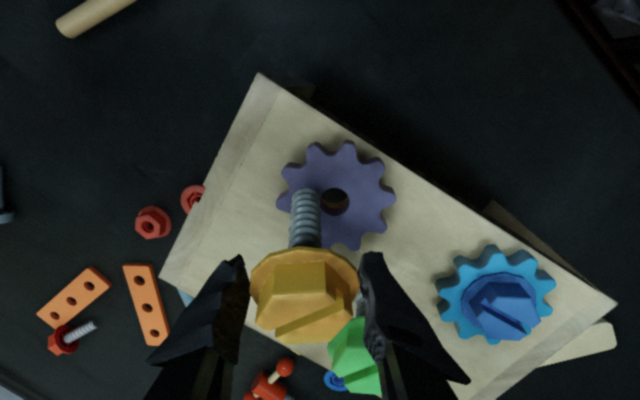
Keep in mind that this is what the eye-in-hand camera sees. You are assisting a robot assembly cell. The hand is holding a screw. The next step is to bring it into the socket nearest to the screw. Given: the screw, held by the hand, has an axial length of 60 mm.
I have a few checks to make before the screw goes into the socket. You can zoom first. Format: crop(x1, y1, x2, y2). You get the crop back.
crop(260, 150, 400, 290)
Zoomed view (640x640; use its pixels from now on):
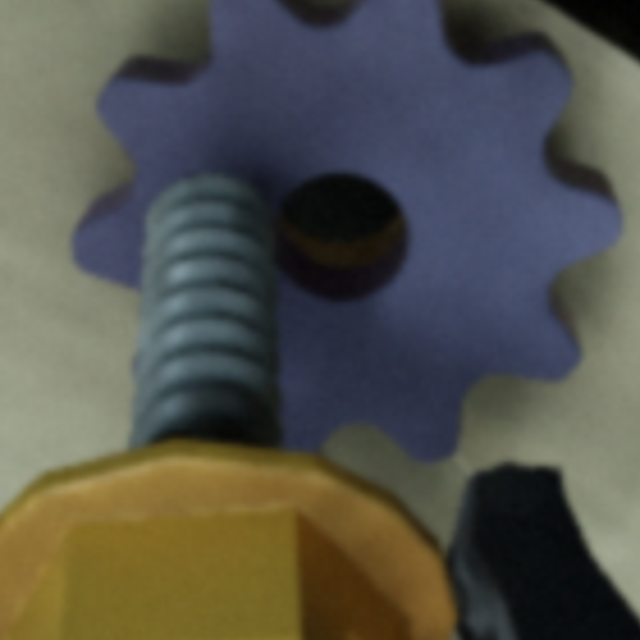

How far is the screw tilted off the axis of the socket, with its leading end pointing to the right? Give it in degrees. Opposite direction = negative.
-10

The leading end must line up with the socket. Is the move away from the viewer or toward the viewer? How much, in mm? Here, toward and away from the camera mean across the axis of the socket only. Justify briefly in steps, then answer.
Leading end at (215, 213), socket at (340, 238)
Gap along the axis ≈ 4.9 mm
Pushed straight in, it lands at (222, 195)
Its miss has a component of 11.2 px toward the viewer
Scale that way ≈ 9.54 px/mm
Offset = 11.2 / 9.54 = 1.2 mm
=> Away, 1.2 mm

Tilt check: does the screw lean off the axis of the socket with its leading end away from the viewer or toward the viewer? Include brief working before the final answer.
Leading end at (215, 213)
30 mm back along its center line: (212, 441)
If it were straight, that would be at (161, 352)
The difference has a component of 81.3 px away from the viewer
At about 11.57 px/mm, that's 81.3 / 11.57 = 7.0 mm
Its tail end leans asin(7.0 / 30) = 13° that way, so its leading end points toward the viewer
=> Toward

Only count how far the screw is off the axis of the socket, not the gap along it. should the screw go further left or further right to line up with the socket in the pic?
further right

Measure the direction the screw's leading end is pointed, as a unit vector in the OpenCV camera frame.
[-0.03, -0.60, 0.80]
